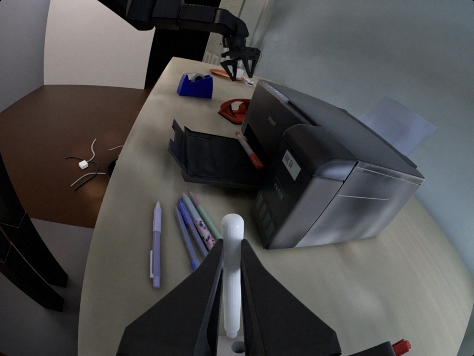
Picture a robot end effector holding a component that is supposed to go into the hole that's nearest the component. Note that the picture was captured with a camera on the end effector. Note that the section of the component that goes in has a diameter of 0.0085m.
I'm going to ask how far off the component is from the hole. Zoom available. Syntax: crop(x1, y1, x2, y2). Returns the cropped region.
crop(180, 256, 280, 356)
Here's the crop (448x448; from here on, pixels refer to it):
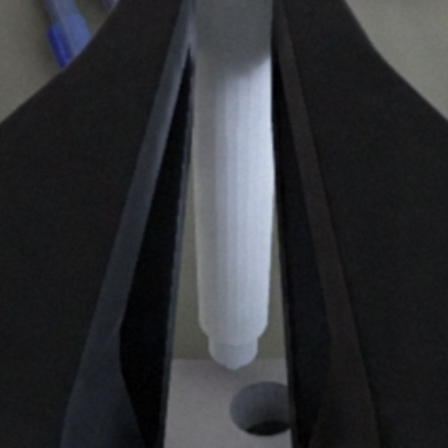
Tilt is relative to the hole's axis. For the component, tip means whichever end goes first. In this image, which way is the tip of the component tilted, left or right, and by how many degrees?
Left, 5 degrees
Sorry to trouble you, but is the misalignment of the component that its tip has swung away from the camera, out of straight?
Yes
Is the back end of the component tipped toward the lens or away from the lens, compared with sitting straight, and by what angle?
Toward the lens, 6°
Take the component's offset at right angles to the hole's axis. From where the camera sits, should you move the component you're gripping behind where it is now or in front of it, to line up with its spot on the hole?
In front
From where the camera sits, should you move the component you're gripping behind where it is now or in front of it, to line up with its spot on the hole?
In front
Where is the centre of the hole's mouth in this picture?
(266,408)
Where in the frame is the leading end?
(233,366)
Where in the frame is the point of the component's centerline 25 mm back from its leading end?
(233,297)
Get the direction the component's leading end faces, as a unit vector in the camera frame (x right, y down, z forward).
[-0.02, 0.97, 0.25]
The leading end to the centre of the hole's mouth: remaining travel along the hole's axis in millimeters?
1.4 mm
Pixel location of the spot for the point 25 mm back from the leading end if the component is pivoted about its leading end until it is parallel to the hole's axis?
(220,287)
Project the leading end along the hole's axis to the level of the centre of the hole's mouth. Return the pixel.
(233,370)
